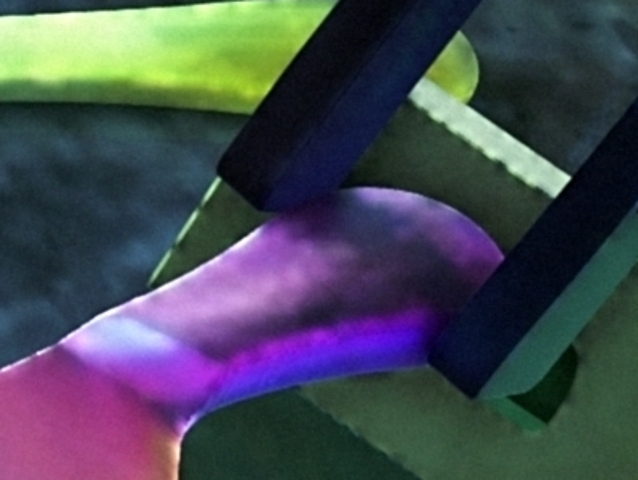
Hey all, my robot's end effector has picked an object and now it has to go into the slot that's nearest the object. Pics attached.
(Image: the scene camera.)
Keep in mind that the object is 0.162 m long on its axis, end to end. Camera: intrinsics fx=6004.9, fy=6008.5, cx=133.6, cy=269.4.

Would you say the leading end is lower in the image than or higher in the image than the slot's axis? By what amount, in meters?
0.007 m higher
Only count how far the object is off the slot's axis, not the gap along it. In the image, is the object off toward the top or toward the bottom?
Top
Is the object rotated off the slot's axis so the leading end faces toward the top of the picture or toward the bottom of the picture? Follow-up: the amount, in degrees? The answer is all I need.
11° up
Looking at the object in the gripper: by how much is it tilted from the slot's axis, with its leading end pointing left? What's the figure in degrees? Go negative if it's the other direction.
-9
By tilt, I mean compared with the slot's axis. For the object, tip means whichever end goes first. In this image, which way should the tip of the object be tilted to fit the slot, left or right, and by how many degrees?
Left, 9 degrees
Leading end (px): (447, 244)
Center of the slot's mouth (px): (460, 311)
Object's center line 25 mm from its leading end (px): (361, 280)
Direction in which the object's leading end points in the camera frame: [0.40, -0.15, 0.90]
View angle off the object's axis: 22°
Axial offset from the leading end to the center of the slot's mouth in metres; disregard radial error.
Can't tell exactly from nearly end-on: about 0.000 to 0.019 m. A side view would settle it.
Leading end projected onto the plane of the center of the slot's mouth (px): (457, 246)
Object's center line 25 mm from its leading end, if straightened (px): (395, 234)
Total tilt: 14°
